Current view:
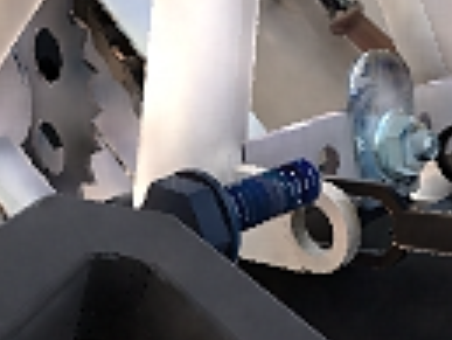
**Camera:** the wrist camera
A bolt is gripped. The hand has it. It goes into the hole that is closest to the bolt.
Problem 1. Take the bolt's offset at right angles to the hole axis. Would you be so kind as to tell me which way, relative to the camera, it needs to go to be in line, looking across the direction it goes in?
Away from the camera
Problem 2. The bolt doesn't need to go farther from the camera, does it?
Yes, it does.
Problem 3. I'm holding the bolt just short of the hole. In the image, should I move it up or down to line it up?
down
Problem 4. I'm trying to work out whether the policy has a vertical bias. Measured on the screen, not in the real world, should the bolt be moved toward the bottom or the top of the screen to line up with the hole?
Bottom
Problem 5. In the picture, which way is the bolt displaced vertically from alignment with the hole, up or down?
Up
